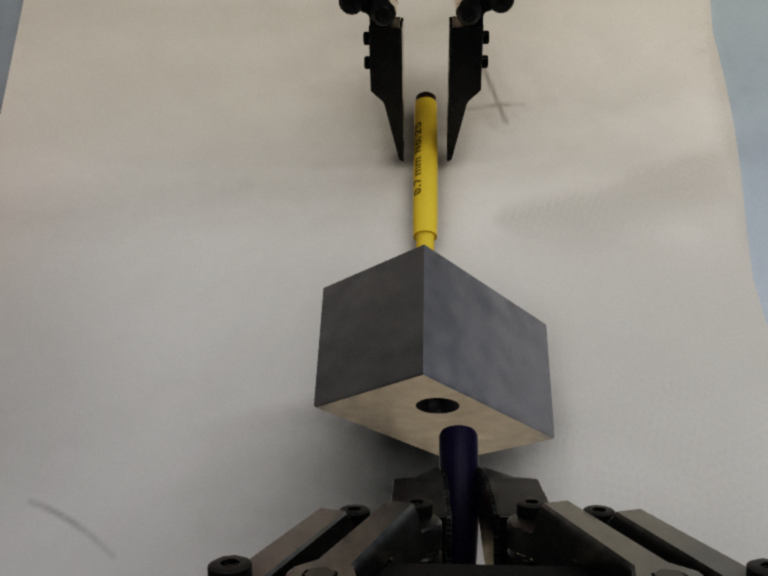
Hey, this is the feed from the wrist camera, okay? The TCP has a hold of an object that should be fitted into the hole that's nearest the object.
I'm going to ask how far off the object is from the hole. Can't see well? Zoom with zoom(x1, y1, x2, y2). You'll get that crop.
zoom(350, 330, 580, 560)
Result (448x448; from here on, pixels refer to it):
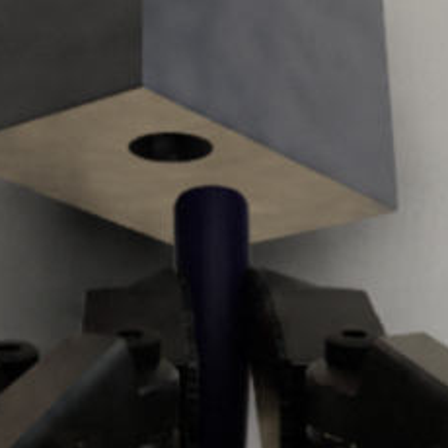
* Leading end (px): x=211, y=201
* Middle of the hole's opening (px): x=170, y=147
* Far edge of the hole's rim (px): x=171, y=162
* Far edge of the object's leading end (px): x=210, y=217
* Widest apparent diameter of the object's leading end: 75 px
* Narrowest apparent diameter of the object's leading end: 34 px
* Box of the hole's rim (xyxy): [128, 132, 213, 162]
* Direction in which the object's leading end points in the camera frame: [0.04, -0.80, 0.60]
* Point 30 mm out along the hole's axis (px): x=170, y=343
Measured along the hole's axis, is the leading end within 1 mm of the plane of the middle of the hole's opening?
No
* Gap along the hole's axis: 9.7 mm
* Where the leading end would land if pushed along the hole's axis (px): x=210, y=139
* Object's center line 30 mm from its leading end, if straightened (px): x=213, y=408
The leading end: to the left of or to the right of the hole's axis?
Right
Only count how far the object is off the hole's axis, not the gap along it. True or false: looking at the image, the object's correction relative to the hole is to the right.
False
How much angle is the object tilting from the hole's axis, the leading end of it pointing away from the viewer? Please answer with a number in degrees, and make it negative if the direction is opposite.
+8
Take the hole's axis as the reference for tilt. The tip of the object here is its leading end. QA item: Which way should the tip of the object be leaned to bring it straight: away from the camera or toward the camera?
The tip should be leaned 8° toward the camera.
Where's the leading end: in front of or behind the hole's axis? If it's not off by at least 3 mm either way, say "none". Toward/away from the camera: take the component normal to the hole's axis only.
In front
